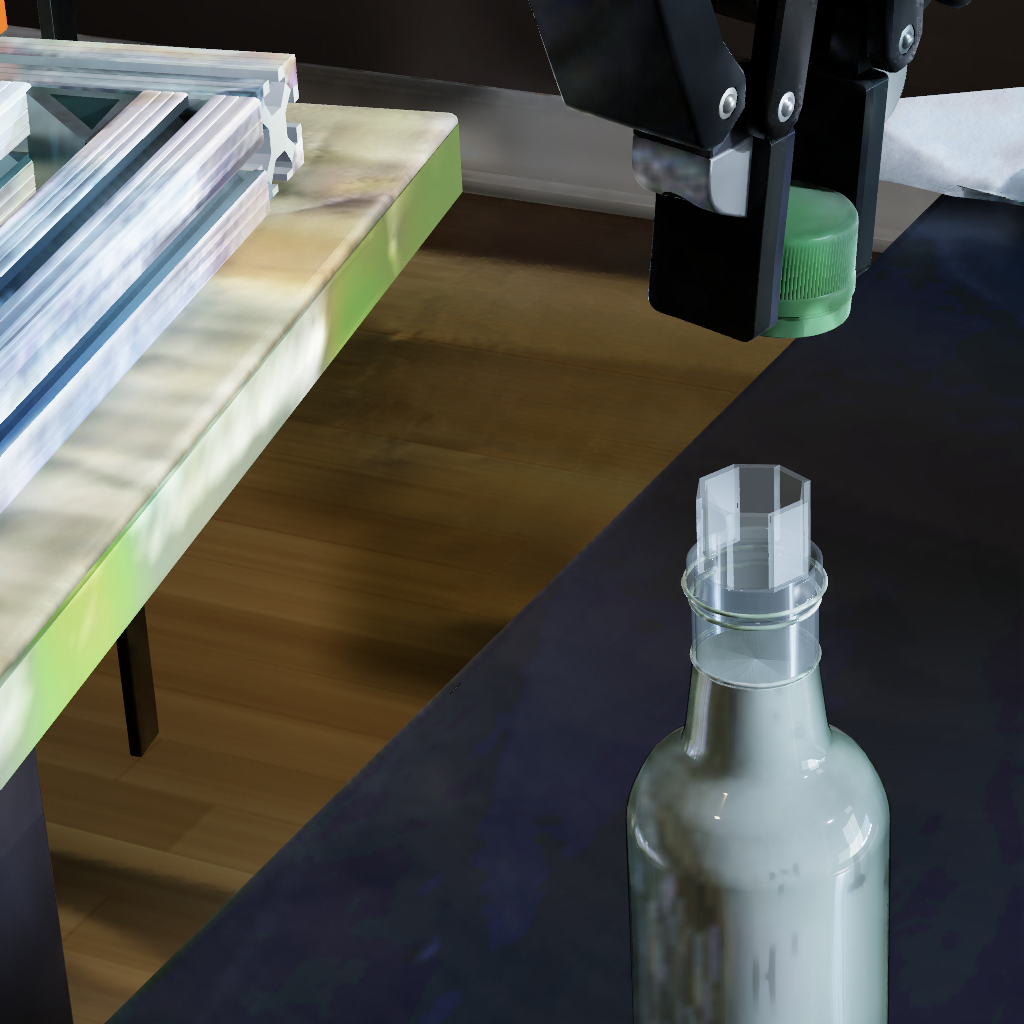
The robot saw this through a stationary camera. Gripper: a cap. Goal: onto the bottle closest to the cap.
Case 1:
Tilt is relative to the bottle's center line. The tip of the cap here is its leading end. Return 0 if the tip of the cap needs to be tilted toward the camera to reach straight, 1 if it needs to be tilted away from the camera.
0
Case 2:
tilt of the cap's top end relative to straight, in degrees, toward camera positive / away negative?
+1.8°
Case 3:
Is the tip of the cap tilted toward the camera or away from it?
away
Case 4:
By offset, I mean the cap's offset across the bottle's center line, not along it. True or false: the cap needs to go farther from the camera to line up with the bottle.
False
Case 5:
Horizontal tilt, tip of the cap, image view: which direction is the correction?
Right
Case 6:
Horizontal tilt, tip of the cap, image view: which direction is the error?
Left
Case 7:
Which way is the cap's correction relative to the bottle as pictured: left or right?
Left
